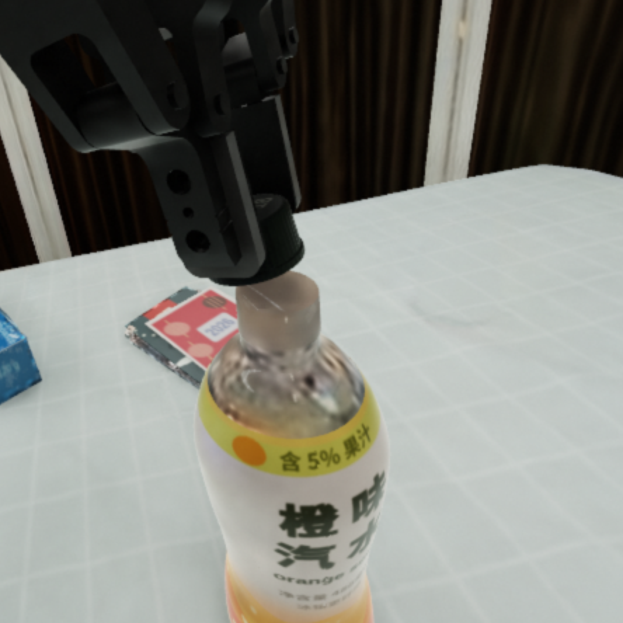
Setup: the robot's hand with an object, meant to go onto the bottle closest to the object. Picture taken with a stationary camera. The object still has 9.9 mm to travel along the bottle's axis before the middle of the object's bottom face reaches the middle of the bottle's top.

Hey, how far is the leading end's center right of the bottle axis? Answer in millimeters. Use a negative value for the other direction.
-6.0

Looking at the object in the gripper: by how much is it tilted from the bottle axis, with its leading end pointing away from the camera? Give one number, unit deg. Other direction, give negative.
-4

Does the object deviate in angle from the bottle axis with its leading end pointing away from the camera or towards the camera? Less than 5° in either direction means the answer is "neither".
neither

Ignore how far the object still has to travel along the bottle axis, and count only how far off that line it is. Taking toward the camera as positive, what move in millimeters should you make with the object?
1.8 mm

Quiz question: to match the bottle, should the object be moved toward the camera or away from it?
Toward it

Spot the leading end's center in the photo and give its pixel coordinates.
(253, 260)

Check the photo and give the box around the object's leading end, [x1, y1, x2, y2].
[206, 237, 305, 287]

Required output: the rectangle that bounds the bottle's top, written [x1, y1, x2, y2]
[235, 269, 319, 313]

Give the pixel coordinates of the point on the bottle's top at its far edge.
(273, 269)

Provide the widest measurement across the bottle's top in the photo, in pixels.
84

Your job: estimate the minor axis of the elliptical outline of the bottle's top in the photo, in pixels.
45

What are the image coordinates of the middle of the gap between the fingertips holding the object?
(244, 221)

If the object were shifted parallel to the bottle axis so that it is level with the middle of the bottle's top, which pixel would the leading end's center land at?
(255, 287)
